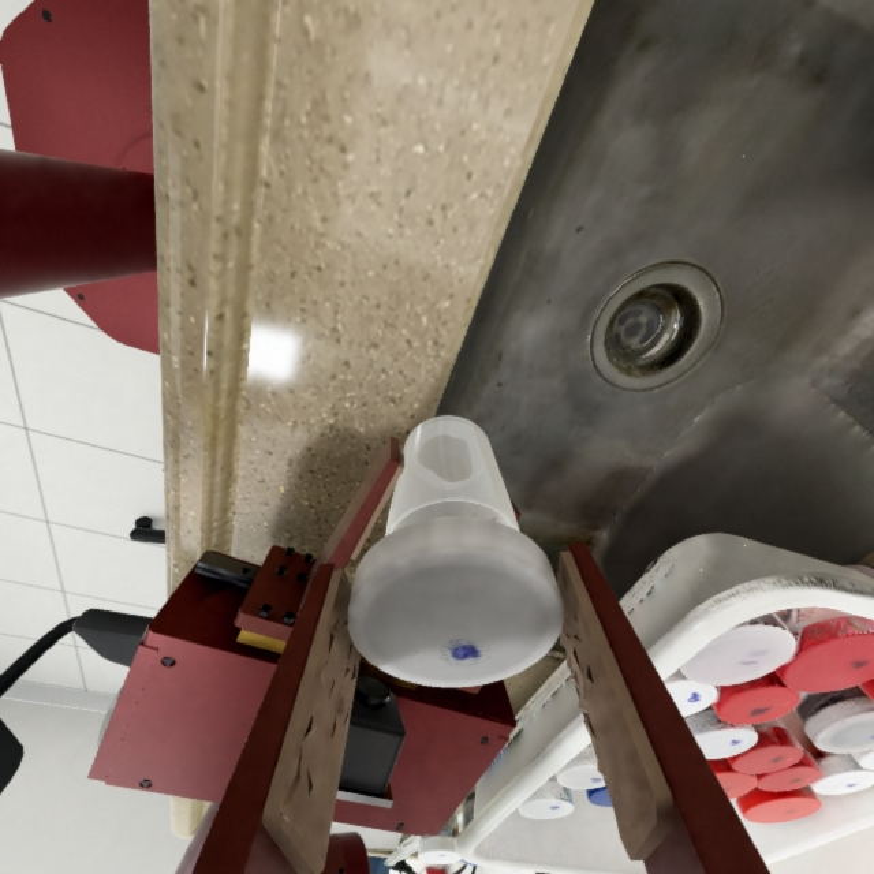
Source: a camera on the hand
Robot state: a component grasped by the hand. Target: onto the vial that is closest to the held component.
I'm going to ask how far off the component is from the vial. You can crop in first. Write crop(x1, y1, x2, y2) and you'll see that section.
crop(250, 300, 680, 730)
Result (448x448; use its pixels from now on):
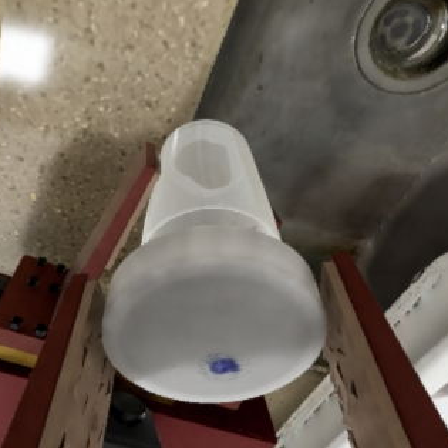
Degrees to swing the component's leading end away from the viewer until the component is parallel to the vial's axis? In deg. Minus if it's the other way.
-1
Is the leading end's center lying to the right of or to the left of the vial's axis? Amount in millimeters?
left, 0.4 mm
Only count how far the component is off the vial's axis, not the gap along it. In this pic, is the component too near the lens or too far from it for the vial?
Too near
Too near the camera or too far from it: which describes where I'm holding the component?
Too near the camera.
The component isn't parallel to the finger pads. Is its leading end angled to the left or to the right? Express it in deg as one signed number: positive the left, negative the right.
0
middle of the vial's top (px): (211, 263)
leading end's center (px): (212, 303)
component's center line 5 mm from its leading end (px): (213, 324)
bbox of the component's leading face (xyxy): [108, 223, 316, 364]
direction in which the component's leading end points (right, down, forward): [-0.01, -0.48, 0.88]
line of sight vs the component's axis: 51°
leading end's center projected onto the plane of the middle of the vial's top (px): (208, 232)
